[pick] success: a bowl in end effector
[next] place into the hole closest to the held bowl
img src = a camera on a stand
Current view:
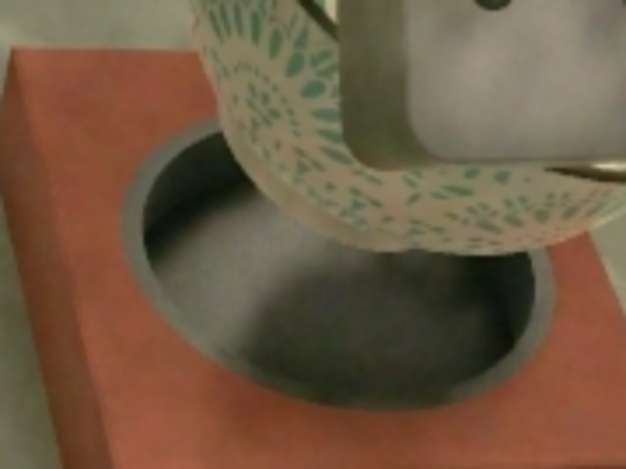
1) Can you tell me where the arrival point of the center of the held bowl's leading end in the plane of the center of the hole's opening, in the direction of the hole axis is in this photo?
(312, 225)
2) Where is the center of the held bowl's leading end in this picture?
(335, 147)
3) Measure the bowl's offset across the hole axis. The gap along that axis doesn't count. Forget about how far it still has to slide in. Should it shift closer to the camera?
Yes
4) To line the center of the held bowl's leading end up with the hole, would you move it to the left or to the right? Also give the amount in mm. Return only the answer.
right, 7.0 mm
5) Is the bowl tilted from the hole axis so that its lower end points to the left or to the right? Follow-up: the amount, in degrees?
left, 17 degrees
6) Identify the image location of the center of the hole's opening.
(341, 250)
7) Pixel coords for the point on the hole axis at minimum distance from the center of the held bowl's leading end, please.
(364, 173)
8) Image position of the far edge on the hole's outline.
(375, 131)
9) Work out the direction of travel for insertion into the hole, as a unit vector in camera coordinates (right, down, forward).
[-0.26, 0.76, 0.60]
